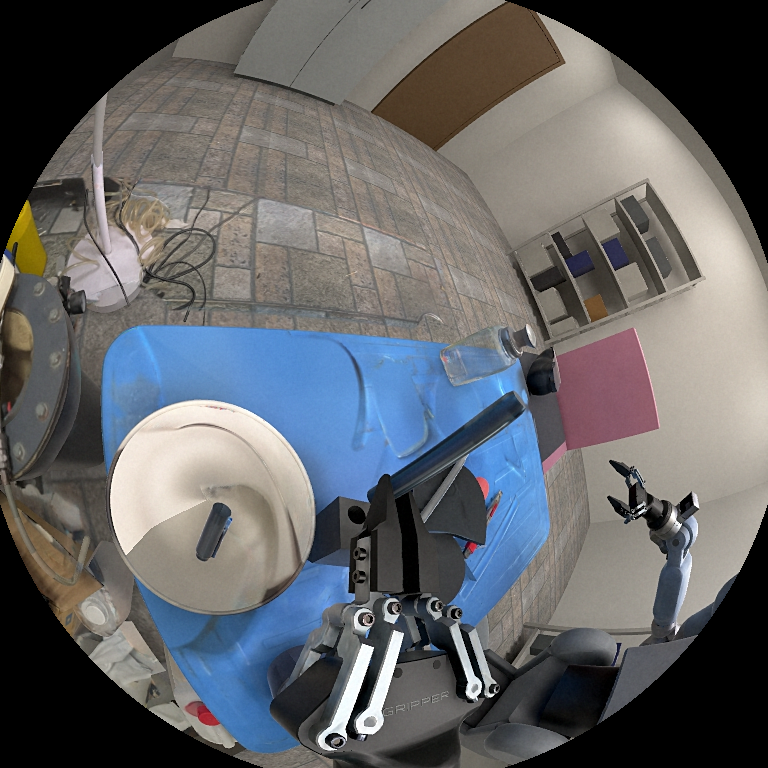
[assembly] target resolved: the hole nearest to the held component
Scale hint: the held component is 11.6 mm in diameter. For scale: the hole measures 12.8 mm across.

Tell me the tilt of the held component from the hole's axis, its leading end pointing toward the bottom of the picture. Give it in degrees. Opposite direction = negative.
-4
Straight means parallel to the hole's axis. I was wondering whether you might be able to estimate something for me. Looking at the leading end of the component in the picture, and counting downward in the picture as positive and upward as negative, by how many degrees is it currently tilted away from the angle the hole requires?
-4°
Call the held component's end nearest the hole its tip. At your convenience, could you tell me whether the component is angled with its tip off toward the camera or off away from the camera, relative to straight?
Toward
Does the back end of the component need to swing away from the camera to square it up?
No
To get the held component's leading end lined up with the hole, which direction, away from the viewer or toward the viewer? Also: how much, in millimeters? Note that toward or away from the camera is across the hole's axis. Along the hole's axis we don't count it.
4 mm away
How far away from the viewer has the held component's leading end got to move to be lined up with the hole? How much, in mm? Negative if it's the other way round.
+4
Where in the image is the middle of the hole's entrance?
(356, 514)
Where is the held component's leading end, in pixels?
(375, 498)
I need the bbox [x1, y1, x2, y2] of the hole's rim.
[347, 505, 365, 524]
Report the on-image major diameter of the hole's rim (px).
20
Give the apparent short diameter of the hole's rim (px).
16
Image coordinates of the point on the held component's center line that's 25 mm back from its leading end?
(406, 479)
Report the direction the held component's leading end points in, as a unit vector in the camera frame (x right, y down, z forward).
[-0.62, 0.62, 0.48]
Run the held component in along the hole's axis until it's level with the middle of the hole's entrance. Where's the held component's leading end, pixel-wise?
(351, 515)
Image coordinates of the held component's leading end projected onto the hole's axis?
(381, 497)
